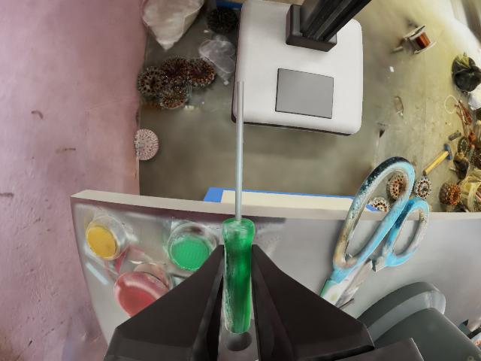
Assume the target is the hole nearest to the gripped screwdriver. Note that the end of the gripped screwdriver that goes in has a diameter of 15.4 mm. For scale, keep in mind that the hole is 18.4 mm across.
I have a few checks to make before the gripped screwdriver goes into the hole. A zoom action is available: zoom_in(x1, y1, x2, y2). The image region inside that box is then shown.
zoom_in(140, 211, 290, 361)
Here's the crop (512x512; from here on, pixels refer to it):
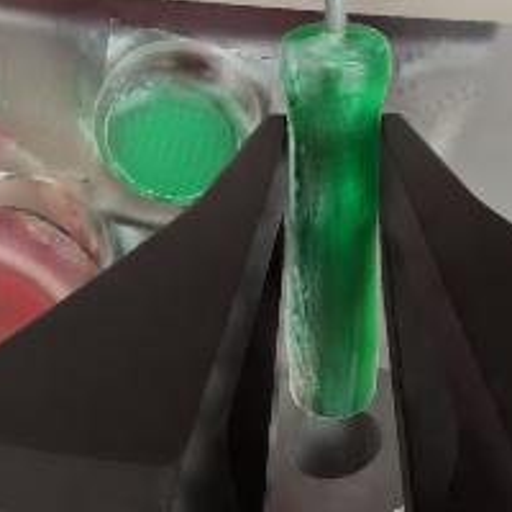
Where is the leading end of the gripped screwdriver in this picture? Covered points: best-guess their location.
(333, 402)
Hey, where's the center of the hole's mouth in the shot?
(334, 442)
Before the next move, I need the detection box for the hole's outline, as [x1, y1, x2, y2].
[288, 408, 382, 479]
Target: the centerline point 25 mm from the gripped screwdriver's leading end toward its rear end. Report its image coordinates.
(333, 304)
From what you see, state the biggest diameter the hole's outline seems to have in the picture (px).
96 px
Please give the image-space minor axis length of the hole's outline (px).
69 px
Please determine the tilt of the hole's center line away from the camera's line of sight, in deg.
40.3 degrees
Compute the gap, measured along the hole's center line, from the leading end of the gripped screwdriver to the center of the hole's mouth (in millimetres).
12 mm
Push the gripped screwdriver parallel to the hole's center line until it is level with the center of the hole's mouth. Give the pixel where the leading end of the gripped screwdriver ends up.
(347, 440)
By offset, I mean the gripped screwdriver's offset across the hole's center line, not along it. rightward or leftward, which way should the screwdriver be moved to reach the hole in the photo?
leftward
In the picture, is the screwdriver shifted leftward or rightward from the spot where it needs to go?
It's shifted rightward.
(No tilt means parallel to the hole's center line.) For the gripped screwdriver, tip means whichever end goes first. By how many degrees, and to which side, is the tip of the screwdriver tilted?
12.6° to the left
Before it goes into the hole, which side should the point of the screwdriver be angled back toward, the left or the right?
It should be angled back toward the right.
